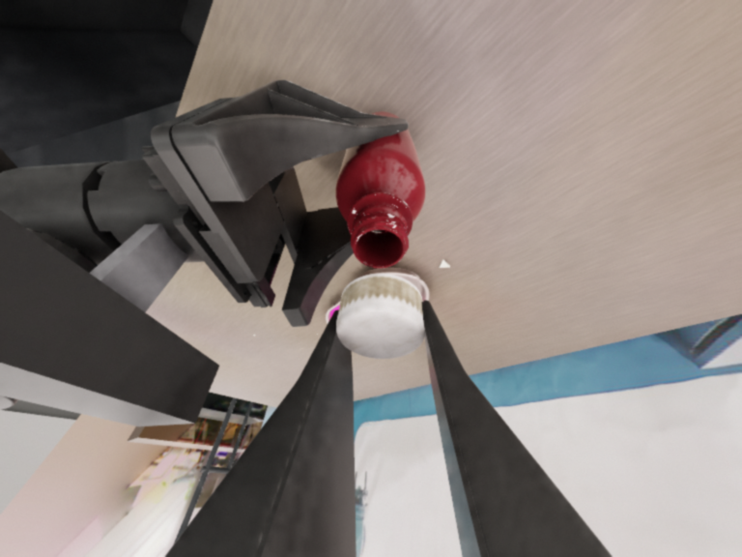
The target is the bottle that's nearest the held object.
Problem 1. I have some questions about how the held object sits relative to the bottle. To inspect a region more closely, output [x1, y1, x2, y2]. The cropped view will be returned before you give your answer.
[320, 180, 510, 370]
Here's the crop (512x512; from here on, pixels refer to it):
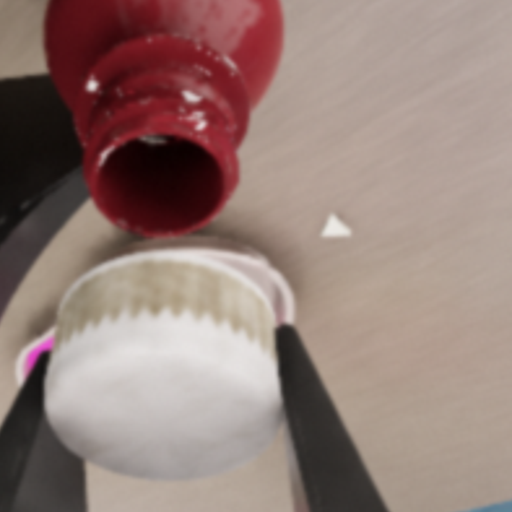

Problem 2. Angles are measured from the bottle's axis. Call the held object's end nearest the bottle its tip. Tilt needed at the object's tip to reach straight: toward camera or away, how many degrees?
Toward, 5°

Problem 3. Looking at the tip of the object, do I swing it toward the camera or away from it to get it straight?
Toward

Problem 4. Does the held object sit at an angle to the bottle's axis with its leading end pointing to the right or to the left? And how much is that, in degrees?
Right, 2°

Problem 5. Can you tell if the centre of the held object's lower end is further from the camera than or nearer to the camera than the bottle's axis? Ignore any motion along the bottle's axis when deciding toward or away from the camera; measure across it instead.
Further

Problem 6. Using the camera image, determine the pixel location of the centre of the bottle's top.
(159, 188)

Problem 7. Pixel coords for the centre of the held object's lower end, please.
(165, 331)

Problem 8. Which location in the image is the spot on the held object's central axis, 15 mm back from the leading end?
(161, 424)

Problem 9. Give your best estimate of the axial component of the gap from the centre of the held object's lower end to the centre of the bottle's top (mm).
28 mm

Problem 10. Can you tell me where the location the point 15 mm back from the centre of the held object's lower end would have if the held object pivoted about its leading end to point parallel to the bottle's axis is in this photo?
(165, 430)

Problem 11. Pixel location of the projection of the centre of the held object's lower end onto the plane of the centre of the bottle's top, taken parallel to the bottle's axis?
(166, 199)
